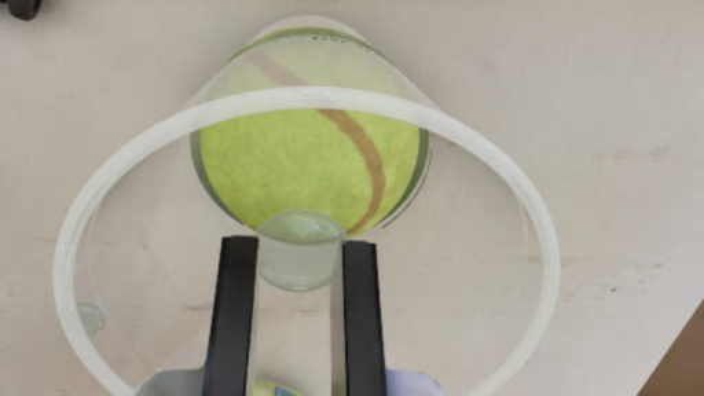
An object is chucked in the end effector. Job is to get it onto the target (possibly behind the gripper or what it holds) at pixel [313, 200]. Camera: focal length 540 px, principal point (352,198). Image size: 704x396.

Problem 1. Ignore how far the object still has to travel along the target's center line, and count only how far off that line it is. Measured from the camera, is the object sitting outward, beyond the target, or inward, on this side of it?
Inward
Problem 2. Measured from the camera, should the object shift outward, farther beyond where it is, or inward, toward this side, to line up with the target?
Outward
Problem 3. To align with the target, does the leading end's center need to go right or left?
Right
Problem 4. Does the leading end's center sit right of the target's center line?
No
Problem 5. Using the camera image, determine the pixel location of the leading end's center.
(300,243)
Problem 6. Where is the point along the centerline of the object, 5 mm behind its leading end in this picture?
(300,258)
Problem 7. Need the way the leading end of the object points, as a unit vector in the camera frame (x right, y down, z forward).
[-0.08, -0.57, 0.82]
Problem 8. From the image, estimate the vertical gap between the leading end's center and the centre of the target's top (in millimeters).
22 mm
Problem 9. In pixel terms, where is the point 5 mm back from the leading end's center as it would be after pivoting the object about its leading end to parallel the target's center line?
(300,258)
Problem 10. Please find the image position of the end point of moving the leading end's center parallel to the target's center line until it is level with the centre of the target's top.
(300,185)
